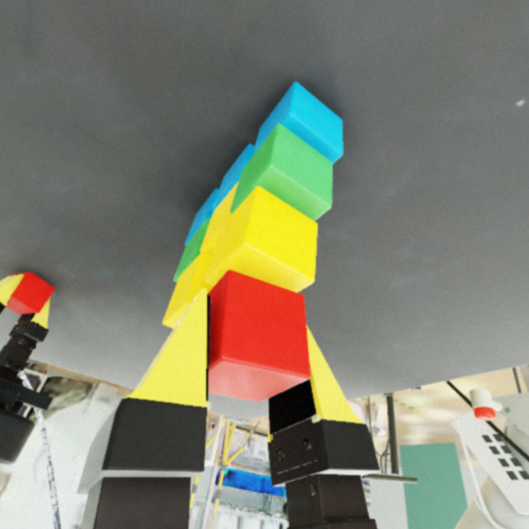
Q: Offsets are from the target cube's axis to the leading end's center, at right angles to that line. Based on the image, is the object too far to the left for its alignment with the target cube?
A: Yes

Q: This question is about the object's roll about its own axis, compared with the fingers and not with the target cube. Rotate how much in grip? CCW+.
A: -2°

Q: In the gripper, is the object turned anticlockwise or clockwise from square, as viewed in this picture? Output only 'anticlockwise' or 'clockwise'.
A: anticlockwise

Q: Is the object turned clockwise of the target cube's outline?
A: No.

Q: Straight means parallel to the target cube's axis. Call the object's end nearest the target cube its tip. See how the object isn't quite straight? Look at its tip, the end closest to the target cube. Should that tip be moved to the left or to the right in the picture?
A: Right

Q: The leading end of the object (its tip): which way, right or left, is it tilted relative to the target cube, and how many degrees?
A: Left, 8°

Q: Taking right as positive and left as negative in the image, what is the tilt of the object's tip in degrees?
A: -8°

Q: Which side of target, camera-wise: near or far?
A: Far.
